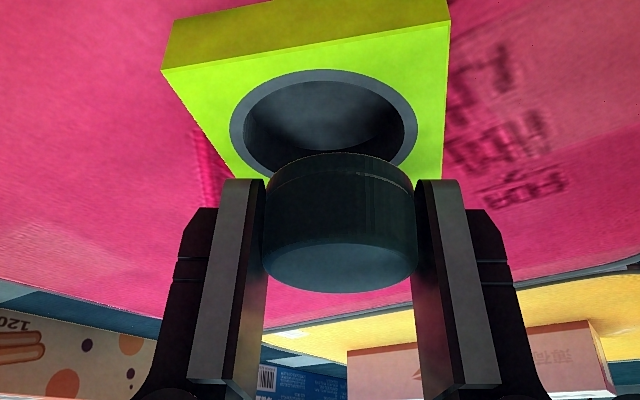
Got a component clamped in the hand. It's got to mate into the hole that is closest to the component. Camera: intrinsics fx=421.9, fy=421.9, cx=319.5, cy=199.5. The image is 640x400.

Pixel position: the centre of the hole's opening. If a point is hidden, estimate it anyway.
[323, 140]
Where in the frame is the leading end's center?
[339, 194]
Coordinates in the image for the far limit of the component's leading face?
[338, 227]
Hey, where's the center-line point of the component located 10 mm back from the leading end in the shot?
[339, 236]
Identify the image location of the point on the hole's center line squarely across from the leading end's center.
[323, 184]
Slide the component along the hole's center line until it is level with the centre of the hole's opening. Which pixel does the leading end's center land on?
[338, 152]
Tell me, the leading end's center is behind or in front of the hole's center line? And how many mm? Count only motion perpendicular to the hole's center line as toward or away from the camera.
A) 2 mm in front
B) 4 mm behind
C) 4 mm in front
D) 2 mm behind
B
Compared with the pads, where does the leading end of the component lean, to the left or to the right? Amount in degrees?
0°
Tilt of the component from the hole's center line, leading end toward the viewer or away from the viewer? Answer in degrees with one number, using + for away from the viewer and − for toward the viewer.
0
